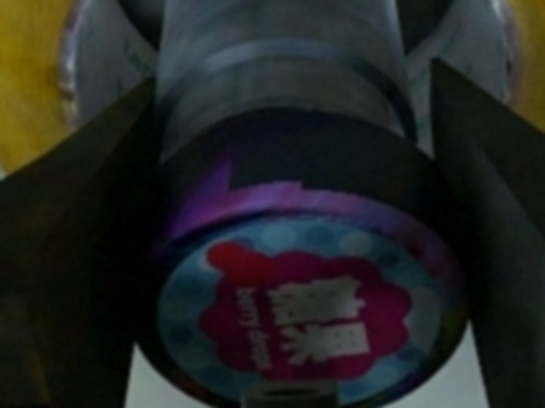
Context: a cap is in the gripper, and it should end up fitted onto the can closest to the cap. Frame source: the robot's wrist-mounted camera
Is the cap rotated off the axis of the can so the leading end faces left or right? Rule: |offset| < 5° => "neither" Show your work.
Leading end at [297, 232]
10 mm back along its center line: [298, 282]
If it were straight, that would be at [299, 280]
The difference has a component of 0.7 px left
At about 6.88 px/mm, that's 0.7 / 6.88 = 0.1 mm
Its back end leans asin(0.1 / 10) = 1° that way, so its leading end points right
Answer: neither
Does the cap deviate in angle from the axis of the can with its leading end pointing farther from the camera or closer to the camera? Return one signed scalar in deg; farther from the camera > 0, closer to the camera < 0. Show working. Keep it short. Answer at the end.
If it were straight, the cap would be seen about 43° from end-on
It's seen about 46° from end-on
Its back end leans 46 - 43 = 3° farther from the camera, so its leading end points closer to the camera
Answer: -3
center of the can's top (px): [284, 208]
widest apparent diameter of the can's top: 257 px
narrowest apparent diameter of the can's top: 191 px
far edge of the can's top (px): [287, 300]
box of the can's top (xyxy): [157, 107, 413, 298]
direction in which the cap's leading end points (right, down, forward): [-0.01, -0.58, 0.82]
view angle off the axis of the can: 42°
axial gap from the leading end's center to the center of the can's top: 5.4 mm
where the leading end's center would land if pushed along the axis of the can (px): [296, 208]
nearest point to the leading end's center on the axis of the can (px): [285, 232]
